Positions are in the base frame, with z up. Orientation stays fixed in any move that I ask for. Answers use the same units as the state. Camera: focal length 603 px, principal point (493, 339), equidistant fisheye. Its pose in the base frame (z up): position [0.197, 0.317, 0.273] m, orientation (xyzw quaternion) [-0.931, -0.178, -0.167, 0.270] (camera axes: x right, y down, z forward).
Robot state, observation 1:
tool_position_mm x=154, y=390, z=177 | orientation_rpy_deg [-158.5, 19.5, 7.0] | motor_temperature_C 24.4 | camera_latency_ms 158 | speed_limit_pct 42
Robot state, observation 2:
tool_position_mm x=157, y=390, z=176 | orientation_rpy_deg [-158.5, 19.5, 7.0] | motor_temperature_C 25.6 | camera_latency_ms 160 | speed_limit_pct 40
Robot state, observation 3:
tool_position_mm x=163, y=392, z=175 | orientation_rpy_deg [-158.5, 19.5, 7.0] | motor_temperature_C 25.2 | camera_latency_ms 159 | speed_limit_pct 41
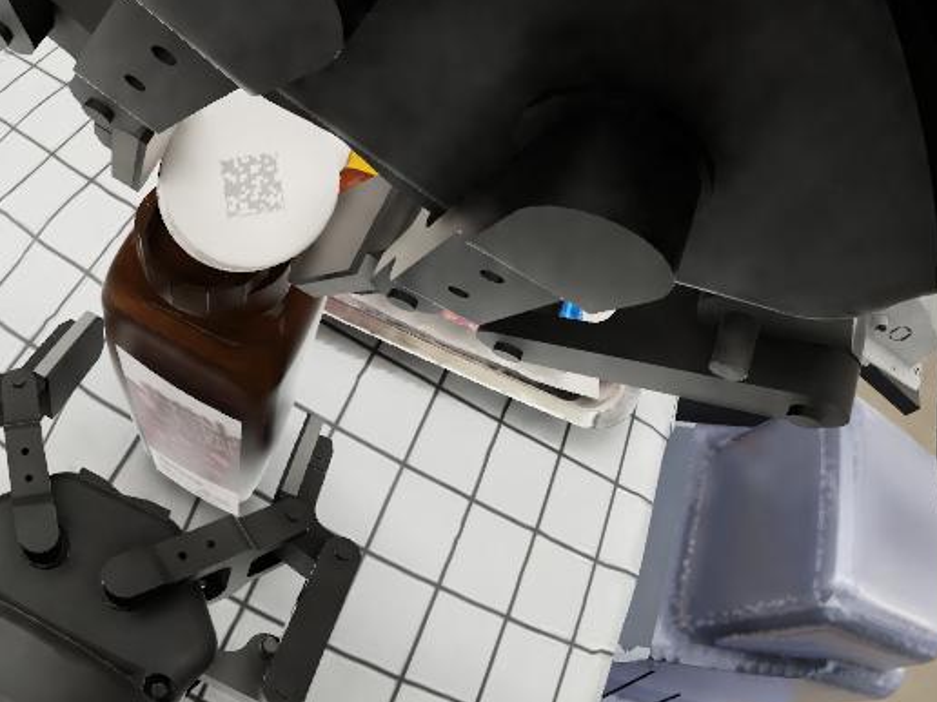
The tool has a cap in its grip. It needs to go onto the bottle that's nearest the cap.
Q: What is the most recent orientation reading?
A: [-158.5, 19.5, 7.0]
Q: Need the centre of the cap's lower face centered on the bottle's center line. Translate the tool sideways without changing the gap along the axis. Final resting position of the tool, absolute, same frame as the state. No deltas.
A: x=159, y=385, z=175
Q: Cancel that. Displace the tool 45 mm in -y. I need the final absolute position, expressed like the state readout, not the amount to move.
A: x=163, y=347, z=175
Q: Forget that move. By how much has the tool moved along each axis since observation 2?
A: x=6, y=2, z=-1
